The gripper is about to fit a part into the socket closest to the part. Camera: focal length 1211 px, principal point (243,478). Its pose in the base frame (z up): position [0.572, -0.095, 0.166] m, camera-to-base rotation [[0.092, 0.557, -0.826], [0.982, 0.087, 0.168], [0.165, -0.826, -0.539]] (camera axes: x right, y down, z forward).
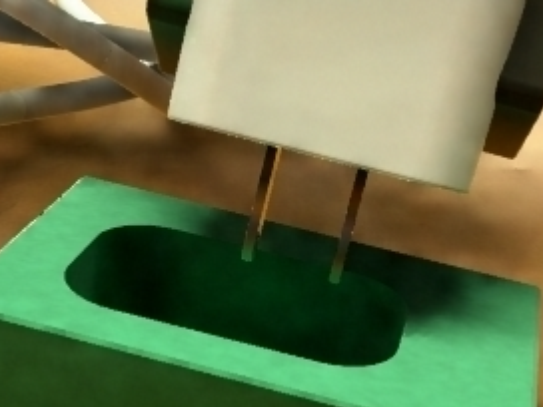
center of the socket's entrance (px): (241,289)
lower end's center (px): (290,271)
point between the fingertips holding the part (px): (332,102)
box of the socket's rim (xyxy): [64, 225, 406, 365]
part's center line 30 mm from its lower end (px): (345,54)
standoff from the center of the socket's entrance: 0.2 cm
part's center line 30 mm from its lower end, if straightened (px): (333,57)
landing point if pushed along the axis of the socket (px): (288,282)
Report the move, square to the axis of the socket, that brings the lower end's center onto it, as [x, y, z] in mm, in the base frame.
[4.5, -7.3, 0.0]
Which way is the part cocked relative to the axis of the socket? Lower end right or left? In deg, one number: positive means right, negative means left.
-3
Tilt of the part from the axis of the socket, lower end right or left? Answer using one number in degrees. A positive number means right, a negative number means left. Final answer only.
-3
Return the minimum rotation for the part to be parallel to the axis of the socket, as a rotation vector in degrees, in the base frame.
[6, 16, 0]
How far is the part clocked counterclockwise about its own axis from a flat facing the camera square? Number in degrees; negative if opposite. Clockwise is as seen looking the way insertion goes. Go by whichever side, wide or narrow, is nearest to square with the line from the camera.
-3
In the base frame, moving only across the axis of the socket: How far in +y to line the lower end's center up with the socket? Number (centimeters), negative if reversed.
-0.7
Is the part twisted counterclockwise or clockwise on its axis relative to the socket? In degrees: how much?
counterclockwise, 3°
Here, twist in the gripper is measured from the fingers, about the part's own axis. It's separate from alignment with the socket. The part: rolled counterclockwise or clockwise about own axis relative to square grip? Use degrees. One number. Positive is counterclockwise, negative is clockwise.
1
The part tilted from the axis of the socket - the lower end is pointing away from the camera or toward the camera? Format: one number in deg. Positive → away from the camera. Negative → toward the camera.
-16
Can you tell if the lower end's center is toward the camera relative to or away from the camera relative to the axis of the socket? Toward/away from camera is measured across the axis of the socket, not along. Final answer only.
away
